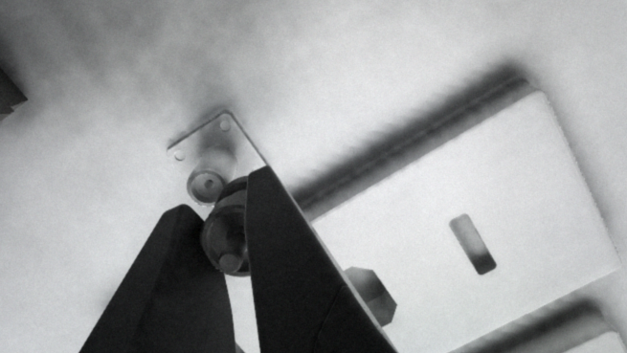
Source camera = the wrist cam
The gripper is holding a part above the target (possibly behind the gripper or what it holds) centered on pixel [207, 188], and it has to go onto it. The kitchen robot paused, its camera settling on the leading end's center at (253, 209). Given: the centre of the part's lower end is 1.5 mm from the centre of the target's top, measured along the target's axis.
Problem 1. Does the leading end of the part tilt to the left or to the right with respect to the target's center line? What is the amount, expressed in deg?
6° right
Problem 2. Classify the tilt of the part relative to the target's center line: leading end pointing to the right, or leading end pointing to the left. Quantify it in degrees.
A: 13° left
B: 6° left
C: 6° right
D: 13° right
C
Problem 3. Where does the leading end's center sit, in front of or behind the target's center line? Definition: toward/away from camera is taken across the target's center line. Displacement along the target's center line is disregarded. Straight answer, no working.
Behind
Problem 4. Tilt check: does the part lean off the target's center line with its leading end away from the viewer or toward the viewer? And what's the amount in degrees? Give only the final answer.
1° away
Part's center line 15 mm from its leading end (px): (238, 242)
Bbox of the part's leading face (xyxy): [217, 174, 290, 243]
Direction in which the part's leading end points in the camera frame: [0.07, -0.31, 0.95]
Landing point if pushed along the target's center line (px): (254, 206)
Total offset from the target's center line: 0.99 cm
